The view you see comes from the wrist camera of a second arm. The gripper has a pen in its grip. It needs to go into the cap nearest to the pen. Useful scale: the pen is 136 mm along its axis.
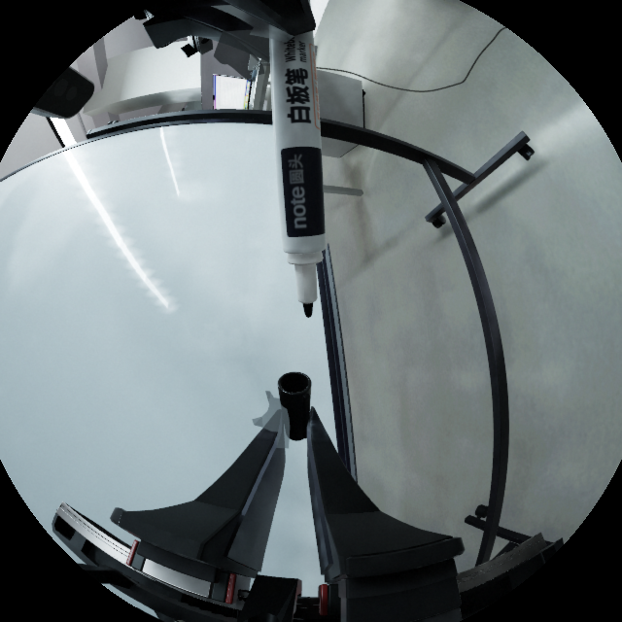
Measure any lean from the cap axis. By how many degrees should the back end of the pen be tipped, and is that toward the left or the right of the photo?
4.1°, toward the right.
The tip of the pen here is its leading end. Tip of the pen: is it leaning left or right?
Right.
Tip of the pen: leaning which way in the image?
Right
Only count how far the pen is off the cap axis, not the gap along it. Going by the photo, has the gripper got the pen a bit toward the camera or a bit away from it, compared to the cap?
A bit away from the camera, 7.5 mm.
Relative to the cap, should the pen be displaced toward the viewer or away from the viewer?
Toward the viewer
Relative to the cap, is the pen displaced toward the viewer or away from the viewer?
Away from the viewer
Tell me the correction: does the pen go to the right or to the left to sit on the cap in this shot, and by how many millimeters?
To the left, 5.9 millimeters
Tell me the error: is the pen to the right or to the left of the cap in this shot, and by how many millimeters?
To the right, 5.9 millimeters
